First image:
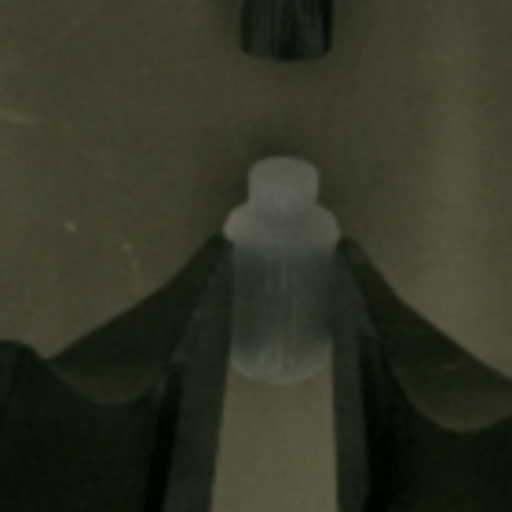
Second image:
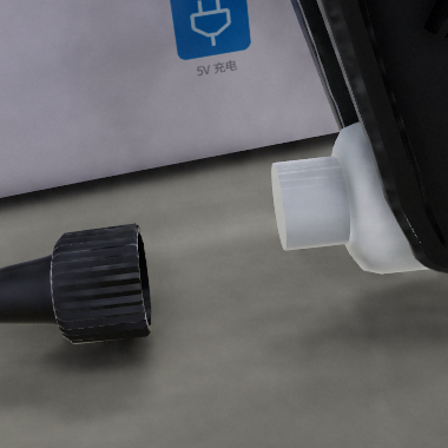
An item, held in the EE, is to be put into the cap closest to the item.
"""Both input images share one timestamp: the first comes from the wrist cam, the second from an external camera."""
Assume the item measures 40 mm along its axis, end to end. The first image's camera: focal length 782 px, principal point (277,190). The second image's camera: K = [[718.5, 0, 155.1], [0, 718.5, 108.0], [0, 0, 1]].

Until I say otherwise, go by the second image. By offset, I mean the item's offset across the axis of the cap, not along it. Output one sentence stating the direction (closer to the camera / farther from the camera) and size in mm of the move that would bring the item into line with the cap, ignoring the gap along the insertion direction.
Move it 3.2 mm farther from the camera.
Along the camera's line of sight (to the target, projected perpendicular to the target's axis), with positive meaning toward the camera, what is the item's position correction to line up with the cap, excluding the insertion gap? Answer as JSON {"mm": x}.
{"mm": -3.2}
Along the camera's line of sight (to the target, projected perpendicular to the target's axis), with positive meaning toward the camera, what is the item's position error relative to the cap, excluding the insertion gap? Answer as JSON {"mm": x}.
{"mm": 3.2}
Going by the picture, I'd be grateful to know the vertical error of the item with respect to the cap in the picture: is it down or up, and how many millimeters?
Up, 7.3 mm
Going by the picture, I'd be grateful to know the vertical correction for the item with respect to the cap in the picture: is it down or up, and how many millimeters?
Down, 7.3 mm
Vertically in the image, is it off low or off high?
High
